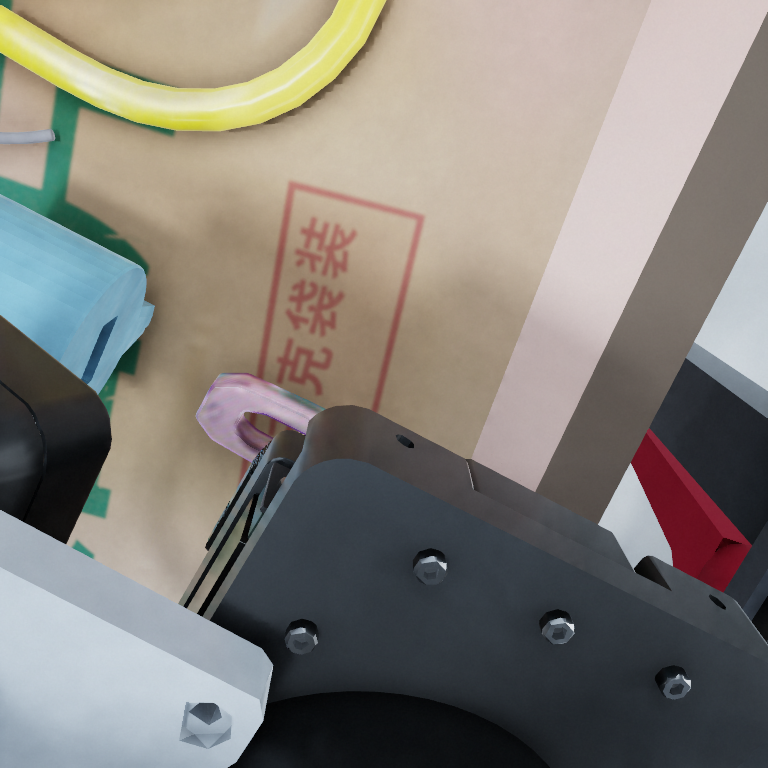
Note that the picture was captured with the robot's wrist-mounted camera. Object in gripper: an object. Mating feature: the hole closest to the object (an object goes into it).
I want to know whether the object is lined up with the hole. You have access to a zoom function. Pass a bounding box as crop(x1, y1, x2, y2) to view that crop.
crop(30, 180, 380, 530)
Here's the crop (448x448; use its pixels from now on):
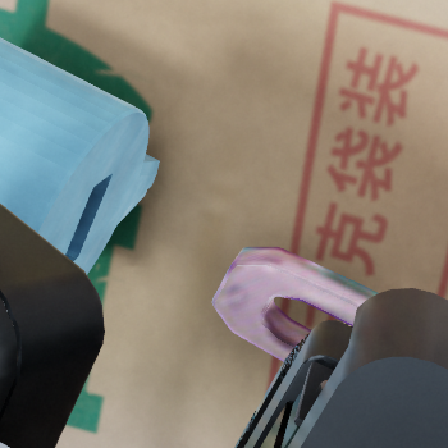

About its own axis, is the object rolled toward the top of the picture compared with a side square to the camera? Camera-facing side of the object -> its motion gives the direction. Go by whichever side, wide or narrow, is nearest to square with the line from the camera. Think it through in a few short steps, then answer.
Across its leading end, its midline runs from x=213, y=299 to x=240, y=248
Square to the camera, that would run from x=211, y=302 to x=242, y=246
So it's rolled about 26° toward the bottom of the picture
So: no

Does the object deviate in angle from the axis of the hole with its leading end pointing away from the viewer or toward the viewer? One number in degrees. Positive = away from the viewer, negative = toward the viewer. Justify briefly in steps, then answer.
If it were straight, the object would be seen about 85° from end-on
It's seen about 87° from end-on
Its tail end leans 87 - 85 = 2° away from the viewer, so its leading end points toward the viewer
So: -2

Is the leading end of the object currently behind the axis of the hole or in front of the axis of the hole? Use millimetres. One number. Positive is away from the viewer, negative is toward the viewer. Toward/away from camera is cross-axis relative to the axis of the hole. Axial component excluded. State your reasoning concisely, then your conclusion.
Leading end at x=226, y=274, hole at x=85, y=223
Gap along the axis ≈ 28.0 mm
Pushed straight in, it lands at x=93, y=208
Its miss has a component of 0.7 px toward the viewer
Scale that way ≈ 1.37 px/mm
Offset = 0.7 / 1.37 = 0.5 mm
So: -0.5

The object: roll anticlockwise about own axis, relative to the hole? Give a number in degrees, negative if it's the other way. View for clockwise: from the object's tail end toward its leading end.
1

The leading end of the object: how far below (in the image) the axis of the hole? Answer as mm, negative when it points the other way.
-3.3

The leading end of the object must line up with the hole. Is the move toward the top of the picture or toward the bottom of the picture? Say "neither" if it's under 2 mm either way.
down
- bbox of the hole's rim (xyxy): [58, 173, 111, 274]
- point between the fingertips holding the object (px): x=429, y=374
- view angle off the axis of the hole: 76°
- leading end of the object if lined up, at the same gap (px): x=218, y=289
